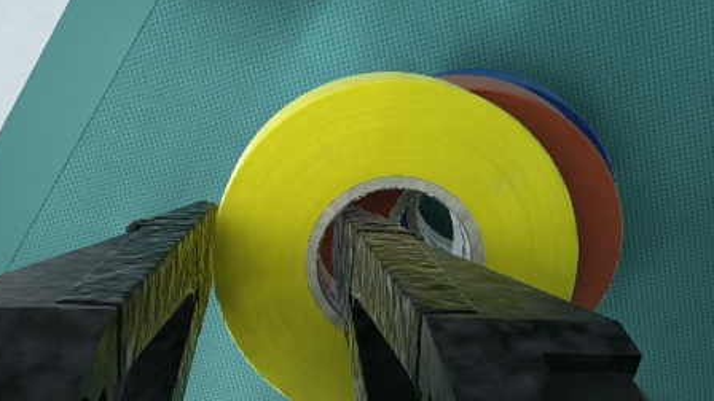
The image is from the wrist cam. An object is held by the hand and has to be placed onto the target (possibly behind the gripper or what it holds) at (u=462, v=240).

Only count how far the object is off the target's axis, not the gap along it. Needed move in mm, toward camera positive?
-6.6 mm
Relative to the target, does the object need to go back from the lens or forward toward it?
Back from the lens, 6.6 mm.
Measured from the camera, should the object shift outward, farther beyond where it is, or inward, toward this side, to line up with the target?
Outward
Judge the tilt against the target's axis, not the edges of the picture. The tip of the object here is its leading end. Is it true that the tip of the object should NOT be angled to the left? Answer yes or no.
yes
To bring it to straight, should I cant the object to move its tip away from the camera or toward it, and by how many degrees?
Tip toward the camera, 4°
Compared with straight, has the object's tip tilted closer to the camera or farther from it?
Farther from the camera.
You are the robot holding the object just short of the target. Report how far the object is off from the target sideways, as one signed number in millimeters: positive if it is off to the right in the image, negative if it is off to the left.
-17.8 mm
